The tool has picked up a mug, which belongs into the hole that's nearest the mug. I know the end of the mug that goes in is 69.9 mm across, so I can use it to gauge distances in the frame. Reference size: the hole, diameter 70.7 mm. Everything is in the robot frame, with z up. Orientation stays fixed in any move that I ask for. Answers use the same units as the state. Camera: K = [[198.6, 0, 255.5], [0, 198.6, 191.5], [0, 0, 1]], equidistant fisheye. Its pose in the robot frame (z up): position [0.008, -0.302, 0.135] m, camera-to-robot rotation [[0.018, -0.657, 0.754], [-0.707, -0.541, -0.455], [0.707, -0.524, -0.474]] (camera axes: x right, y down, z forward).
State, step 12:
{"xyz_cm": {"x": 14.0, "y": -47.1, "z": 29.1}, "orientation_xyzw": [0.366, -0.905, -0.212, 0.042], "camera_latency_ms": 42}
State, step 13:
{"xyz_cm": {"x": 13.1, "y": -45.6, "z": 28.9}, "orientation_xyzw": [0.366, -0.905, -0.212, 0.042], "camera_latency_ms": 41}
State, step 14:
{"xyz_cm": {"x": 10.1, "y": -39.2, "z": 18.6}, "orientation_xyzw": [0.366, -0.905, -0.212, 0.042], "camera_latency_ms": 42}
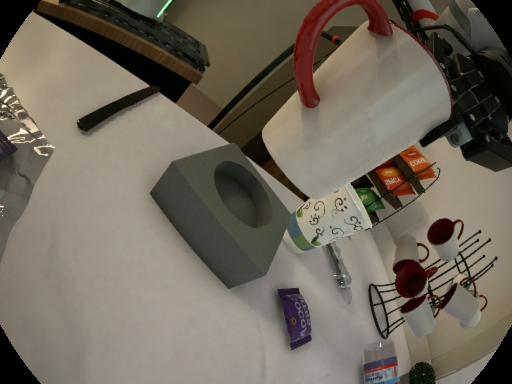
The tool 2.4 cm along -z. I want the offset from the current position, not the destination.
{"x": 0.0, "y": 0.0, "z": -2.4}
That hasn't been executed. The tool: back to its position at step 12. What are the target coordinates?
{"x": 14.0, "y": -47.1, "z": 29.1}
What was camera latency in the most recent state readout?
42 ms
